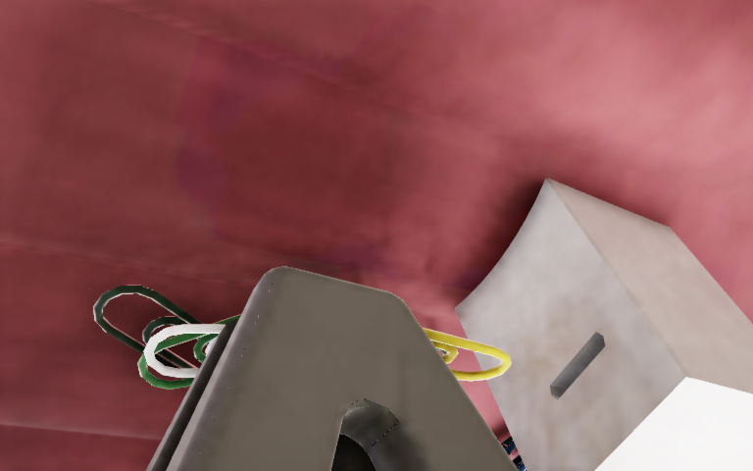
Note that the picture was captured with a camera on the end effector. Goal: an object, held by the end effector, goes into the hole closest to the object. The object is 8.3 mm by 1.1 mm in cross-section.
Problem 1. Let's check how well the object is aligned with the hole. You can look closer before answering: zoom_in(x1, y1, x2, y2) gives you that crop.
zoom_in(420, 221, 670, 471)
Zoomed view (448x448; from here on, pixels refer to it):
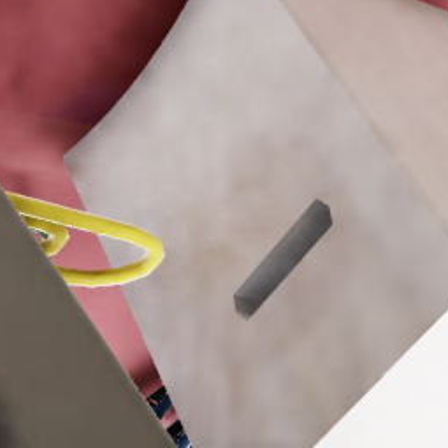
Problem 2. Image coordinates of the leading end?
[151, 268]
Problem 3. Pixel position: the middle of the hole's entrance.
[281, 260]
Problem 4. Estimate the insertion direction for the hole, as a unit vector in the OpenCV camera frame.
[0.85, 0.26, 0.46]
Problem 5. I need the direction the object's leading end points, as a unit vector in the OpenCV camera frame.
[0.86, 0.27, 0.43]
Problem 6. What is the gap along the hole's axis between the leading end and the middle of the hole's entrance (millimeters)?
4.2
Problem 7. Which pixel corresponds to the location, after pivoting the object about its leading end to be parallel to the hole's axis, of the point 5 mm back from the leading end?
[87, 253]
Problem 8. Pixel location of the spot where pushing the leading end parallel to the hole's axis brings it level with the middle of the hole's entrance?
[202, 280]
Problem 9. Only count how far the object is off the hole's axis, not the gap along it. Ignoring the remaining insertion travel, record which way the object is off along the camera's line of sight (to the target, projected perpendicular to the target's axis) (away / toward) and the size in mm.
Away, 6.6 mm
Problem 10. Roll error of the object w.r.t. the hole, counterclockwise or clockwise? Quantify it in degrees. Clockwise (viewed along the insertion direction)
23° clockwise
